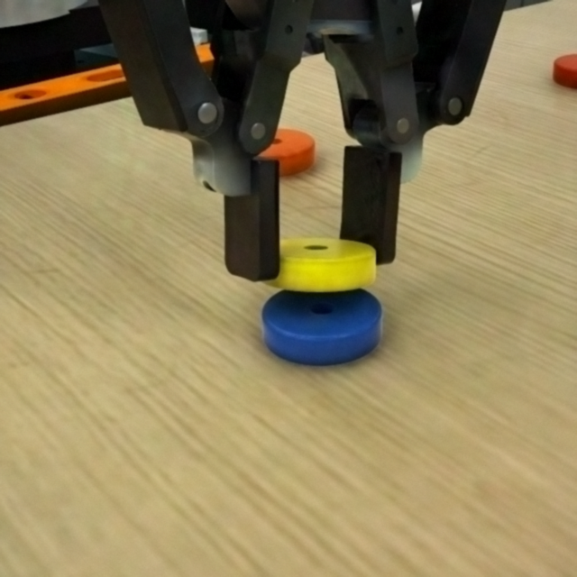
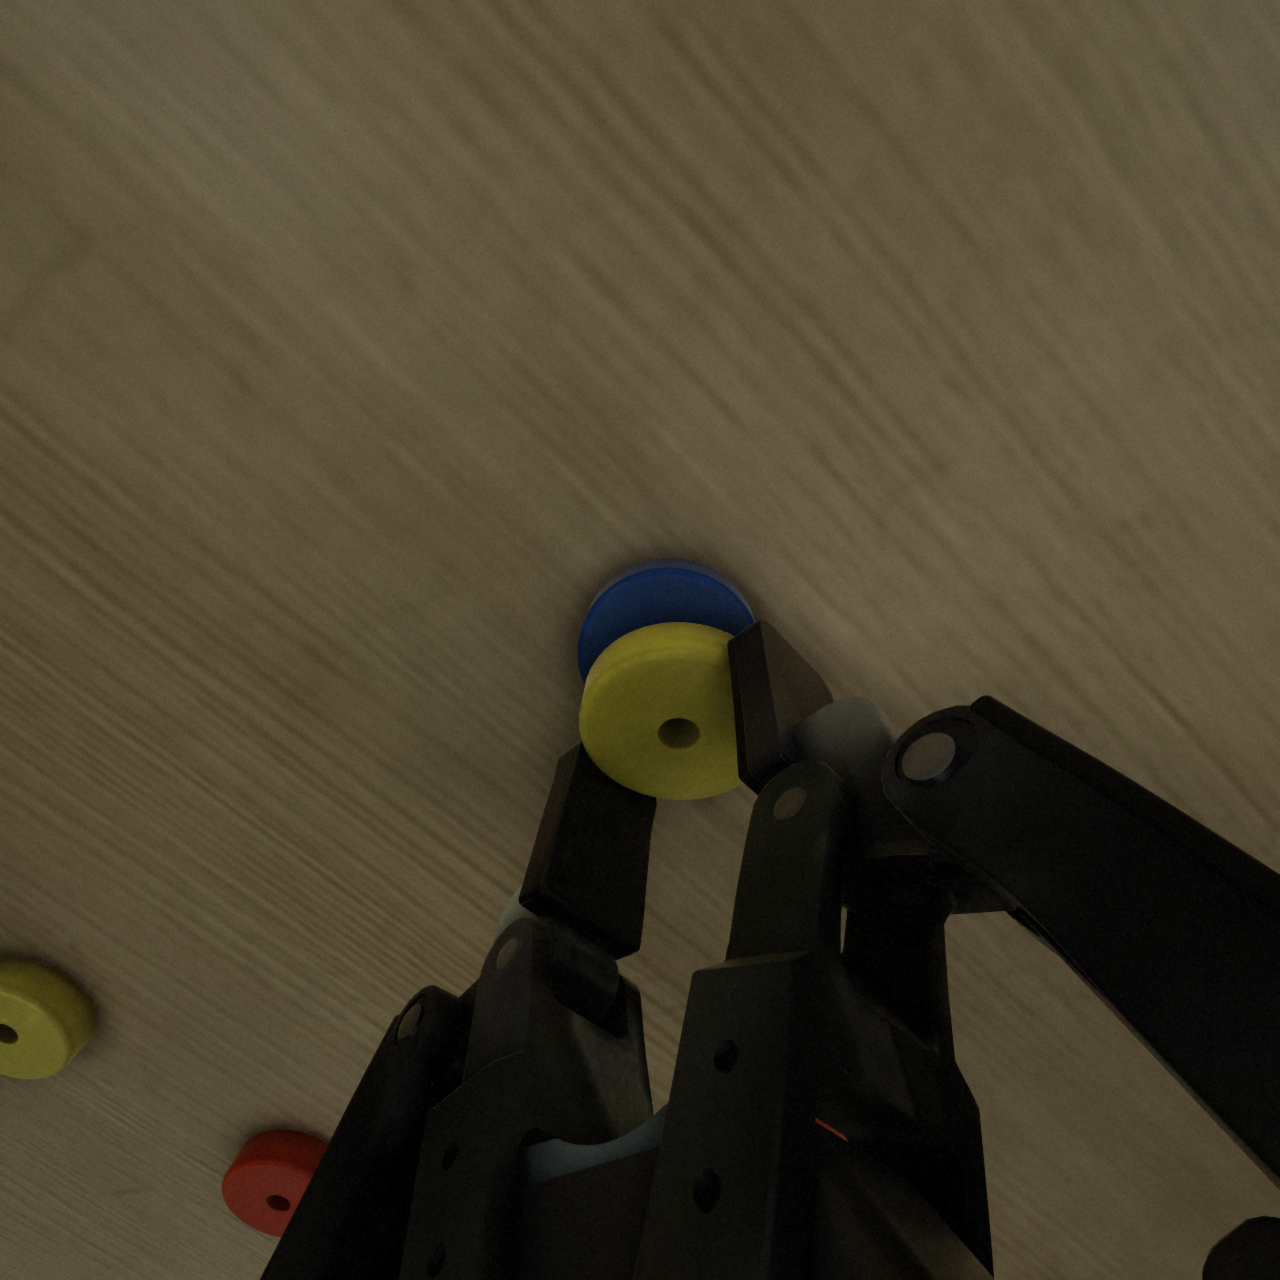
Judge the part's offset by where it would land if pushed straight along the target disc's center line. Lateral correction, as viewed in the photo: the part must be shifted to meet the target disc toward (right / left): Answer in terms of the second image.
Left

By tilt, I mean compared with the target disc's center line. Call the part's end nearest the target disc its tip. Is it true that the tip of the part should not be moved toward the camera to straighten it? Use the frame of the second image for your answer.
Yes

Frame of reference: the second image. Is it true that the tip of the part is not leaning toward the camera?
No

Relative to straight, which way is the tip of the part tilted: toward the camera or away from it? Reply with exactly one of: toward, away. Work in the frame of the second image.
toward

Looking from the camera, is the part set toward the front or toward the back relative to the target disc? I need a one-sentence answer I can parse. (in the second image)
It is set toward the back.

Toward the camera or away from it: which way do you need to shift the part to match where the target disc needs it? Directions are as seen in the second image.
Toward
